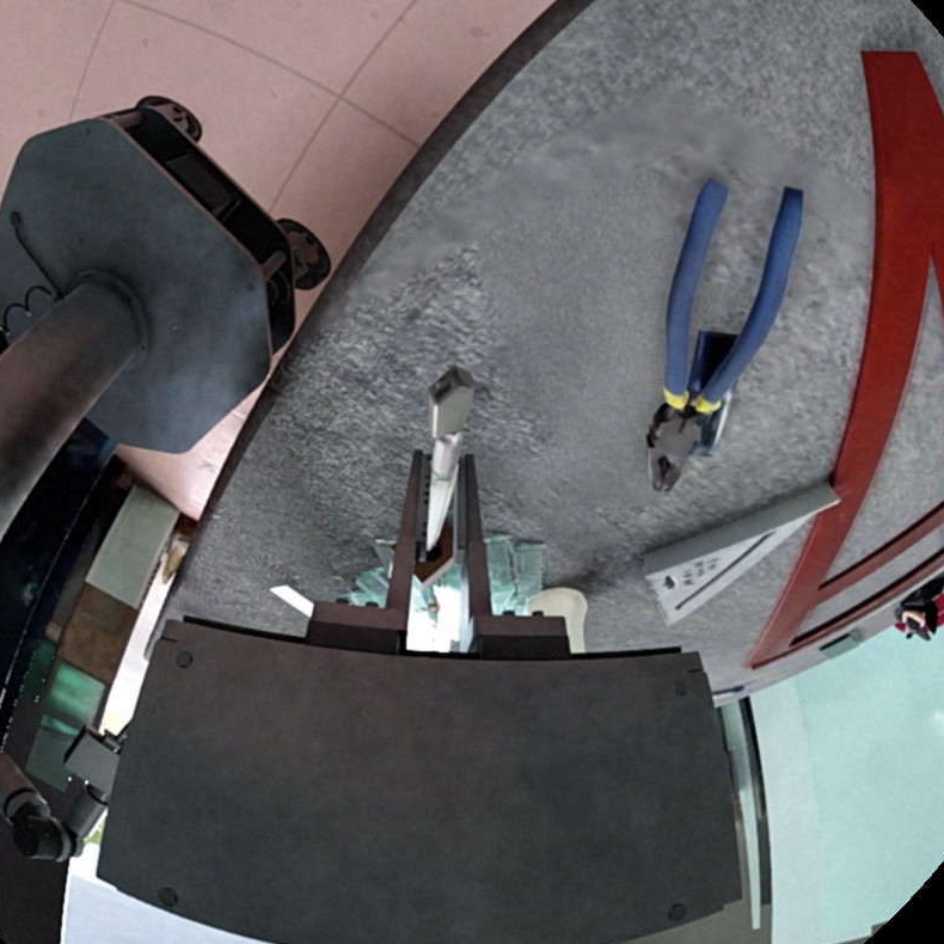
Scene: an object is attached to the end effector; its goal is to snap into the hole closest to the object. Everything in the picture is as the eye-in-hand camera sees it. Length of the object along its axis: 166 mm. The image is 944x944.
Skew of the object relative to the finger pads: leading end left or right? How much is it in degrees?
Left, 1 degree
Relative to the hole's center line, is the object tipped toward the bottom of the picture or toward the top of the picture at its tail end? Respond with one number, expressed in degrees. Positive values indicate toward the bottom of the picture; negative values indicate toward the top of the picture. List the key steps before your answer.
Leading end at x=427, y=545
50 mm back along its center line: x=433, y=518
If it were straight, that would be at x=423, y=529
The difference has a component of 10.9 px toward the top of the picture
At about 1.97 px/mm, that's 10.9 / 1.97 = 5.5 mm
Its tail end leans asin(5.5 / 50) = 6° that way, so its leading end points toward the bottom of the picture
Final answer: -6
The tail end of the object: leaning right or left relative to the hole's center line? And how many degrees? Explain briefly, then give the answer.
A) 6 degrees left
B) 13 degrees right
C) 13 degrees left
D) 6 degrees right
Leading end at x=427, y=545
50 mm back along its center line: x=433, y=518
If it were straight, that would be at x=423, y=529
The difference has a component of 9.7 px right
At about 2.02 px/mm, that's 9.7 / 2.02 = 4.8 mm
Its tail end leans asin(4.8 / 50) = 6° that way, so its leading end points left
Final answer: D
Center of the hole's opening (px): x=429, y=549
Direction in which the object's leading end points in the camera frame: [-0.07, 0.46, 0.88]
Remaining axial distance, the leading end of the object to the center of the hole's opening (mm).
Unclear from nearly end-on: roughly 0 to 6 mm. A side view would help.
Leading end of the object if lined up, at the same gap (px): x=429, y=548
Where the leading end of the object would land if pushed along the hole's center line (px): x=427, y=545
